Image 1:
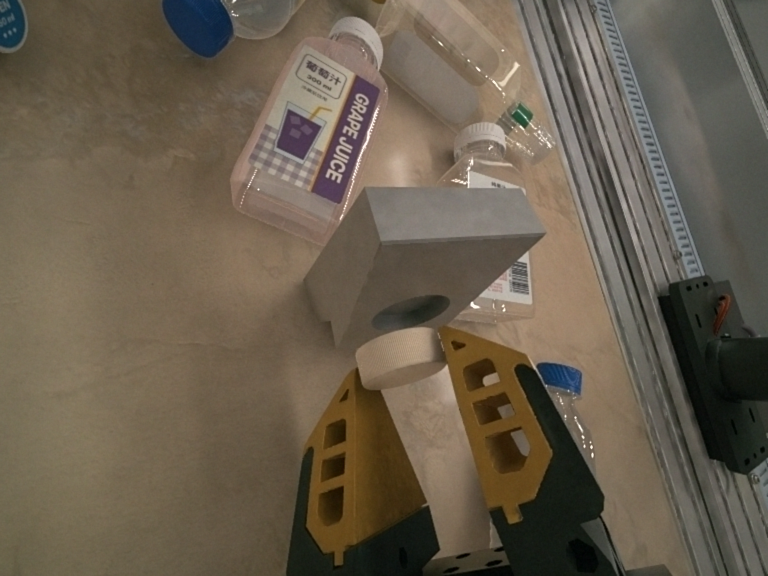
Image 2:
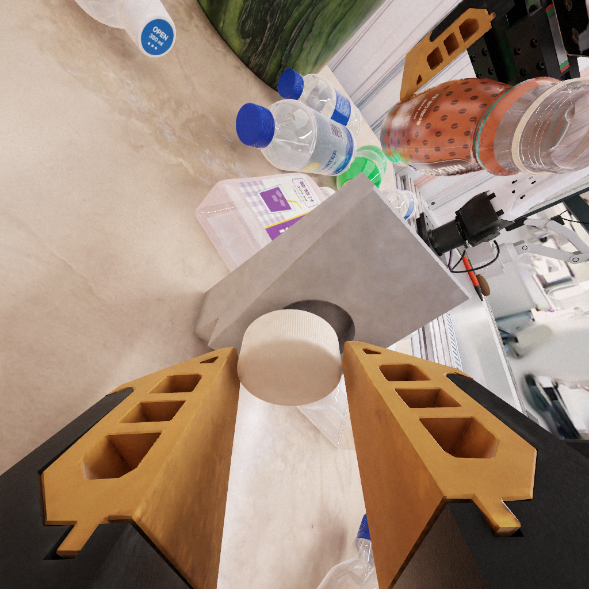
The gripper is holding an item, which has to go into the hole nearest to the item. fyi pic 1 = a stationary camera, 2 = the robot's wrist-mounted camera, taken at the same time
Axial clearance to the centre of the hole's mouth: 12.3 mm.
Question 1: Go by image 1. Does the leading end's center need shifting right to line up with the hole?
yes
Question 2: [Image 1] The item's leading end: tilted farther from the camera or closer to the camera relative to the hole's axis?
farther
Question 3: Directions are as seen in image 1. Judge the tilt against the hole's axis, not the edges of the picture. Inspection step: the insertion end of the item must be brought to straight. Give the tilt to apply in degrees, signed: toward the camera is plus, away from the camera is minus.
2°
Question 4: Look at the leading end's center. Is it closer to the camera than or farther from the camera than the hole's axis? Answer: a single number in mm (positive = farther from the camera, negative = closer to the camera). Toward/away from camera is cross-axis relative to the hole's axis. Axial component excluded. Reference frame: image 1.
-2
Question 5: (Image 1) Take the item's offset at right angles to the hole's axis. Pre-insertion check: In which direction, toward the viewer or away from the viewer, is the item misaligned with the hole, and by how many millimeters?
Toward the viewer, 2 mm
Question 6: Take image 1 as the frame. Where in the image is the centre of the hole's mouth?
(410, 314)
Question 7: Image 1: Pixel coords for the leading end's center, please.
(397, 345)
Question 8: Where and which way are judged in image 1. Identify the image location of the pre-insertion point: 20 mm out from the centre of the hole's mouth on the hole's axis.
(424, 357)
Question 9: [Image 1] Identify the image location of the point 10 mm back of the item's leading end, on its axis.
(403, 368)
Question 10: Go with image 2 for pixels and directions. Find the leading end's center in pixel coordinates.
(290, 347)
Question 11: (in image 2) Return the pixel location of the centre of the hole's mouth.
(311, 333)
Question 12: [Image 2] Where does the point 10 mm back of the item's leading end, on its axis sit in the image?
(289, 367)
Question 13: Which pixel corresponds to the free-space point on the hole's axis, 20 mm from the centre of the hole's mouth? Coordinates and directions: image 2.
(312, 372)
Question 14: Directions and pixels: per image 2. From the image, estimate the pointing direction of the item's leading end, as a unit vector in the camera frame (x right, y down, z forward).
[0.02, -0.55, 0.84]
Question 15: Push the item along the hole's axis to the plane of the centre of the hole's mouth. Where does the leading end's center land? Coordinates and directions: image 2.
(291, 324)
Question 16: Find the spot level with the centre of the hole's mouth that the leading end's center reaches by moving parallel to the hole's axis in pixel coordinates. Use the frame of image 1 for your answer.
(389, 319)
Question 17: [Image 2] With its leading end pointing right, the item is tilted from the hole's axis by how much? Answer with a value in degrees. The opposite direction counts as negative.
-1
